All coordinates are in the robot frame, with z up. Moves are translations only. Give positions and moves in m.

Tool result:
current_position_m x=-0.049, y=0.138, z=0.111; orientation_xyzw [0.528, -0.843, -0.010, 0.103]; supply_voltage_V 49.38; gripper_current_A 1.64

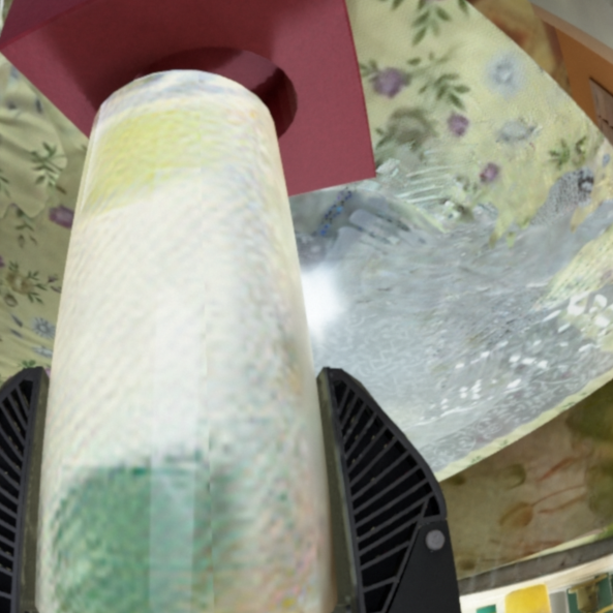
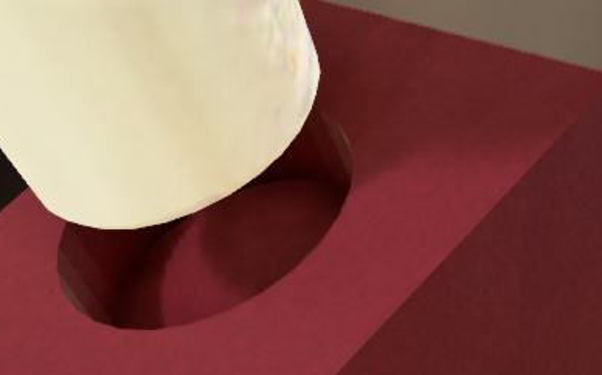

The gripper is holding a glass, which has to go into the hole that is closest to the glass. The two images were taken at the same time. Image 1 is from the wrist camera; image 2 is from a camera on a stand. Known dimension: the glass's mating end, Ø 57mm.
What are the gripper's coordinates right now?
x=-0.049, y=0.138, z=0.111
